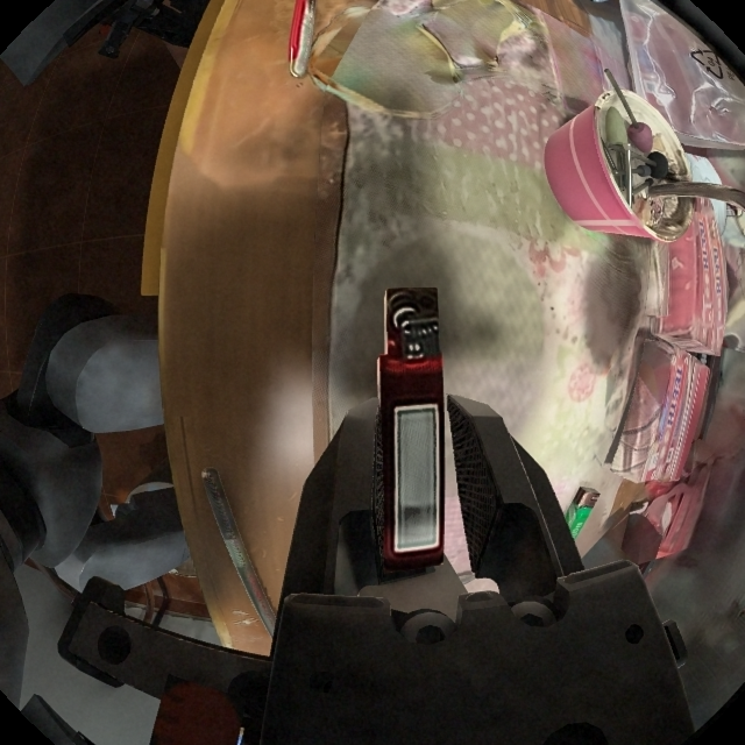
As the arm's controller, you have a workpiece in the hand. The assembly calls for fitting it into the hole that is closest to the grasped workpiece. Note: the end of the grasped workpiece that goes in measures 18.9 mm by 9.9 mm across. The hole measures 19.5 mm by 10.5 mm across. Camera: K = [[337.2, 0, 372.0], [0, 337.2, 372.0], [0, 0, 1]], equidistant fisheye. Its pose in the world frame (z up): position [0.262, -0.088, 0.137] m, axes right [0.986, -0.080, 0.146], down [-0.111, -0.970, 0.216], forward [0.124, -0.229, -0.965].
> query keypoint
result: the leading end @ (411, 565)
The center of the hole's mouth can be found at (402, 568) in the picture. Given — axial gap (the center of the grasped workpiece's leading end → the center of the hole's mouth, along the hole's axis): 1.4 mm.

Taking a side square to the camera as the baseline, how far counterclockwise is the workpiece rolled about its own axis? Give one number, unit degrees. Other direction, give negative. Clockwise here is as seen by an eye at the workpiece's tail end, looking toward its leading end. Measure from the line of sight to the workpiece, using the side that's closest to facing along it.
10
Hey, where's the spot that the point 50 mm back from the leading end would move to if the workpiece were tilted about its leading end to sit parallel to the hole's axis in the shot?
(405, 423)
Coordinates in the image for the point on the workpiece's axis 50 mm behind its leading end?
(408, 410)
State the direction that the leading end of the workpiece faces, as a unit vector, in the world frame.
[-0.10, -0.94, 0.34]
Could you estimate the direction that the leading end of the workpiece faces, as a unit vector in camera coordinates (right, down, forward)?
[0.03, 0.99, -0.12]
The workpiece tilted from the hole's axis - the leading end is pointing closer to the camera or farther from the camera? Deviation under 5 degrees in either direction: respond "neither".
closer
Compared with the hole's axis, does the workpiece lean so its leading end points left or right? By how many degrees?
left, 1 degree
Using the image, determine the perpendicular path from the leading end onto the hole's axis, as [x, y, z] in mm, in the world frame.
[-2.7, 0.0, -1.0]
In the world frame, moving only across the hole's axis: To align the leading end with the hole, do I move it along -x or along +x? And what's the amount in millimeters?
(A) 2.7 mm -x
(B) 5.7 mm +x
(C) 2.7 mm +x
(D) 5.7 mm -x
A
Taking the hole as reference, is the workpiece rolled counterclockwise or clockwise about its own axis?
clockwise
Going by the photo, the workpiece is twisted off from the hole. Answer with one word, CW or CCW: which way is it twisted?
CW
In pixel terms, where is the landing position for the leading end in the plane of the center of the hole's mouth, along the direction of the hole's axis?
(411, 568)
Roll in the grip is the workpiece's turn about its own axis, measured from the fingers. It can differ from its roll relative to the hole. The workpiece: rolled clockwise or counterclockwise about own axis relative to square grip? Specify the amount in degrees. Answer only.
counterclockwise, 7 degrees
